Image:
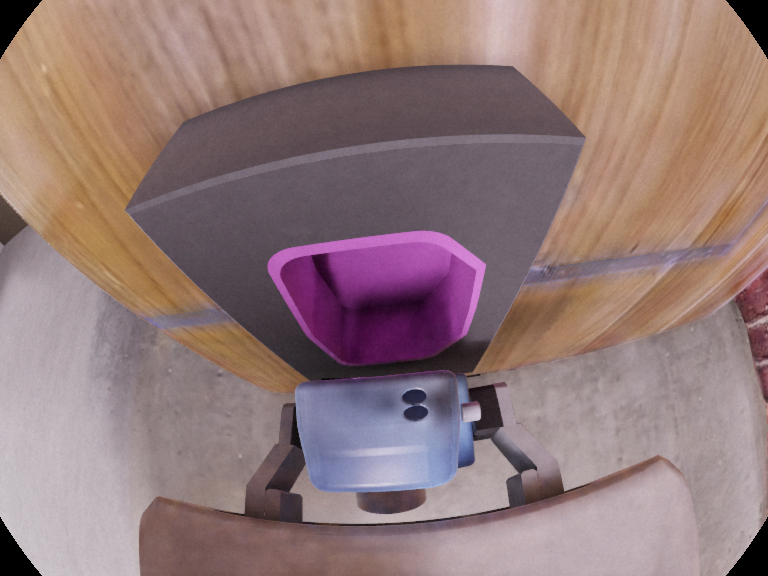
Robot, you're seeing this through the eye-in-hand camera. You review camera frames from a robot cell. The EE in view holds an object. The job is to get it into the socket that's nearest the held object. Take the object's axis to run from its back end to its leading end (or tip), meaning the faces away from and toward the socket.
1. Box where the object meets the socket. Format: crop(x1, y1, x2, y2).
crop(130, 160, 540, 570)
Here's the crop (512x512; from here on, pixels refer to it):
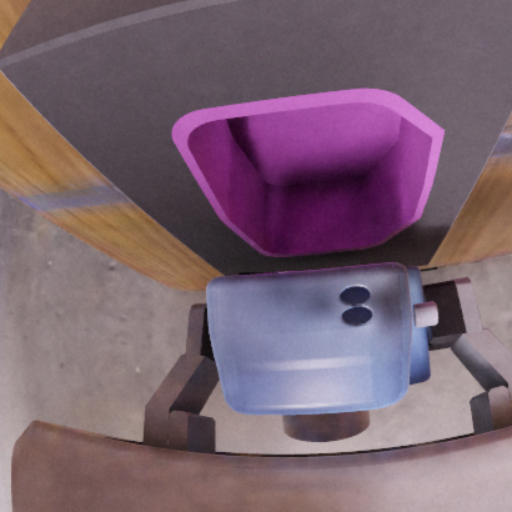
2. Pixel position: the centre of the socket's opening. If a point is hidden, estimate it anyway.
(321, 204)
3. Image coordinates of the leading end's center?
(326, 271)
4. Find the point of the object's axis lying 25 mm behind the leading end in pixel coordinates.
(334, 352)
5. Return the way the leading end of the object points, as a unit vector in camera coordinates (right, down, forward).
[-0.09, -0.94, 0.32]
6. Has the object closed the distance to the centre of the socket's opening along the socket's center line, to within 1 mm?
No
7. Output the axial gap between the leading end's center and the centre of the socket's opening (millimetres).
15.1
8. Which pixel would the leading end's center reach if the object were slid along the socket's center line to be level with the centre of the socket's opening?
(322, 225)
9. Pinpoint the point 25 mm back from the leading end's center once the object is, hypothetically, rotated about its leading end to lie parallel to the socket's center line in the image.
(333, 354)
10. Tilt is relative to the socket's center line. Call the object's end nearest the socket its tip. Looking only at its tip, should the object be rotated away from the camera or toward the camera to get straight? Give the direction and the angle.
Away from the camera, 13°
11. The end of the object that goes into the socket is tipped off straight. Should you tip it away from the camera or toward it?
away
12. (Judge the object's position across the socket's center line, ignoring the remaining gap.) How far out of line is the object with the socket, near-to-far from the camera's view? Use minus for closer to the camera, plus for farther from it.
+16.0 mm
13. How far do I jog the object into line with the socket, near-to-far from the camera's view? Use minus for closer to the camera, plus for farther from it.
-16.0 mm
